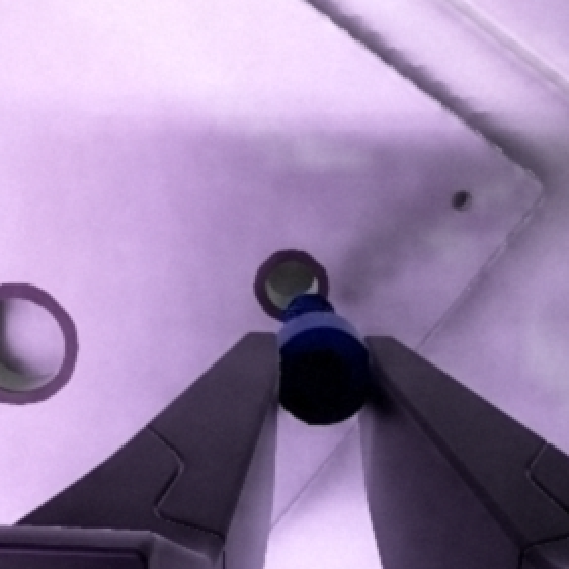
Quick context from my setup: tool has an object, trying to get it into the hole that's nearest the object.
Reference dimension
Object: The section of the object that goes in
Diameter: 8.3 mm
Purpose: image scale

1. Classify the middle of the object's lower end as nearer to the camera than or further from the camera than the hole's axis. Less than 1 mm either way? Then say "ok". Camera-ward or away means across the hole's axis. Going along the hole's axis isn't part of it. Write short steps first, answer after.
Leading end at (309, 317), hole at (291, 287)
Gap along the axis ≈ 7.7 mm
Pushed straight in, it lands at (307, 303)
Its miss has a component of 18.0 px further from the camera
Scale that way ≈ 5.72 px/mm
Offset = 18.0 / 5.72 = 3.1 mm
Answer: further
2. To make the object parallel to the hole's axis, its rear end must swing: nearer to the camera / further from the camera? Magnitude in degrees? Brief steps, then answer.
If it were straight, the object would be seen about 17° from end-on
It's seen about 16° from end-on
Its rear end leans 17 - 16 = 1° nearer to the camera, so its leading end points further from the camera
Answer: further, 1°
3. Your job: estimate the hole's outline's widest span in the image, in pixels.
52 px
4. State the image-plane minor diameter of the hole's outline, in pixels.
50 px
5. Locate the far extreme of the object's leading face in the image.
(311, 342)
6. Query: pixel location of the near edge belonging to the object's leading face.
(307, 291)
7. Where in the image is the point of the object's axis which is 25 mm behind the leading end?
(321, 368)
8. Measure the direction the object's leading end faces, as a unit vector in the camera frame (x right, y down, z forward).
[0.01, -0.10, 1.00]
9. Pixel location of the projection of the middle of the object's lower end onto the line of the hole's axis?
(292, 299)
